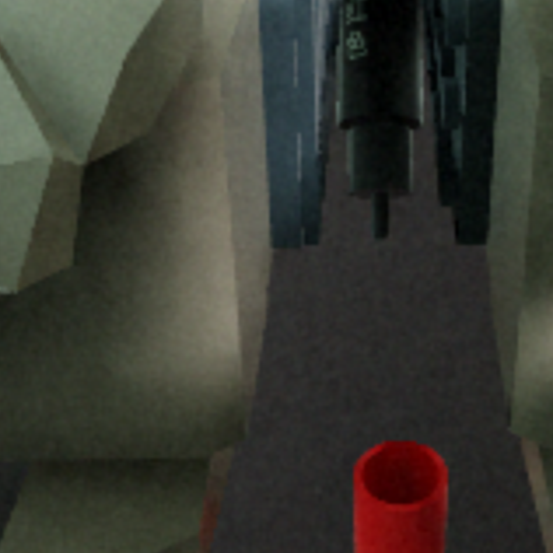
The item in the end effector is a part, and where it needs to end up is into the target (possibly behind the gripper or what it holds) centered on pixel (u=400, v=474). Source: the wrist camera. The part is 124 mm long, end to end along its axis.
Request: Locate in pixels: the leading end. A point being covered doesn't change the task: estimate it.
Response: (380, 241)

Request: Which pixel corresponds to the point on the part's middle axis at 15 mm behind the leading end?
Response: (380, 94)

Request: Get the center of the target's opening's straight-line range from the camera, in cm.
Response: 10.3 cm

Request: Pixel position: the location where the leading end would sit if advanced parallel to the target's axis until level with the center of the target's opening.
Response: (379, 460)

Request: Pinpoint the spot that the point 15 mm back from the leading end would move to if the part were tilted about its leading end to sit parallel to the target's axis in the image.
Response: (381, 95)

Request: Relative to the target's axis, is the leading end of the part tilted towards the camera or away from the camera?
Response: towards

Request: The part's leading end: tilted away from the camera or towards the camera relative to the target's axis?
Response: towards

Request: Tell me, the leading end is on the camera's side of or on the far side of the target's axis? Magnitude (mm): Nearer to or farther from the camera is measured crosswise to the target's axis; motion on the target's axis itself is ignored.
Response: 1.9 mm to the far side

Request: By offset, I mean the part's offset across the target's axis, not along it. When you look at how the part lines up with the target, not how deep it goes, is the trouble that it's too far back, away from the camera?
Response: Yes

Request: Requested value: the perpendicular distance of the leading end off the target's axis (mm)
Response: 2.9
